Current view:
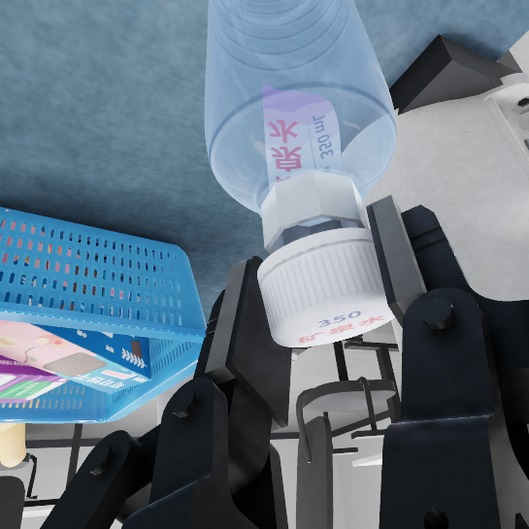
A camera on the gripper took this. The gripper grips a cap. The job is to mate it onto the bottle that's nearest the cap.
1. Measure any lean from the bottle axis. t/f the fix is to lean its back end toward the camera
true
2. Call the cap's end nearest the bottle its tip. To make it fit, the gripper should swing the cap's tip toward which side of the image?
Right
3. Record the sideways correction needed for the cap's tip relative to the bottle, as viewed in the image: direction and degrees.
Right, 7°
